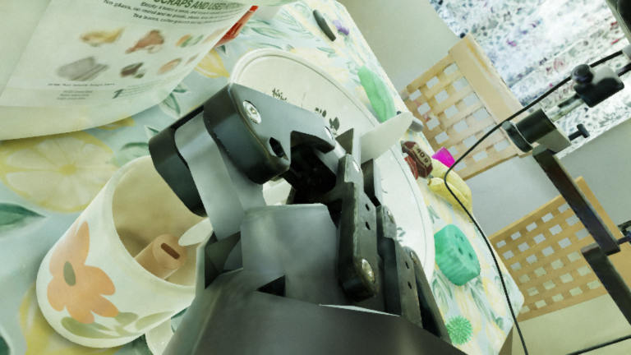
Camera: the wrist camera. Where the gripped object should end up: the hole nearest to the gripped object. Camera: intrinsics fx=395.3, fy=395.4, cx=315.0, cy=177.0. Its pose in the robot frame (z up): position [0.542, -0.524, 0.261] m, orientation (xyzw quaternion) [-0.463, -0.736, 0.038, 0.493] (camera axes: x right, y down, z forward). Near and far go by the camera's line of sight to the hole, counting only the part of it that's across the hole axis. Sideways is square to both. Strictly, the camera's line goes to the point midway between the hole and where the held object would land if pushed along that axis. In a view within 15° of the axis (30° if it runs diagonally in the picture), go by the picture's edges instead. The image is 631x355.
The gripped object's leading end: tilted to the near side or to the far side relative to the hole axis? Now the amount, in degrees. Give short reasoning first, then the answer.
Leading end at [179, 243]
50 mm back along its center line: [239, 212]
If it were straight, that would be at [226, 204]
The difference has a component of 5.9 px to the far side
At about 1.26 px/mm, that's 5.9 / 1.26 = 4.7 mm
Its rear end leans asin(4.7 / 50) = 5° that way, so its leading end points to the near side
=> near side, 5°
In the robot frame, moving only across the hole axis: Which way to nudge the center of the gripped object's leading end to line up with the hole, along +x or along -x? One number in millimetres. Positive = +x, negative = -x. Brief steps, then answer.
Move toward the bottom of the picture ≈ 0.0 mm, along [0.37, 0.93, 0.00]
Move to the far side ≈ -0.4 mm, along [-0.93, 0.37, 0.00]
x: 0.0 × 0.37 + -0.4 × -0.93 = 0.4 mm
=> 0.4
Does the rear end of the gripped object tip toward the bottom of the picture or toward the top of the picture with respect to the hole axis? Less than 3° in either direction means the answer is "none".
down
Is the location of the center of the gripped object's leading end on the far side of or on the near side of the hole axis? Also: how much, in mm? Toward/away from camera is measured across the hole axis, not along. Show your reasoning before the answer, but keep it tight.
Leading end at [179, 243], hole at [170, 251]
Gap along the axis ≈ 10.2 mm
Pushed straight in, it lands at [170, 250]
Its miss has a component of 0.6 px to the far side
Scale that way ≈ 1.38 px/mm
Offset = 0.6 / 1.38 = 0.4 mm
=> far side, 0.4 mm
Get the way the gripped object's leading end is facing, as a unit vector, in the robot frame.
[0.03, -0.18, -0.98]
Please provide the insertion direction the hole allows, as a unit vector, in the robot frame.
[0.00, 0.00, -1.00]
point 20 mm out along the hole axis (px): [187, 237]
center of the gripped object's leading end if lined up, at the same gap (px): [178, 244]
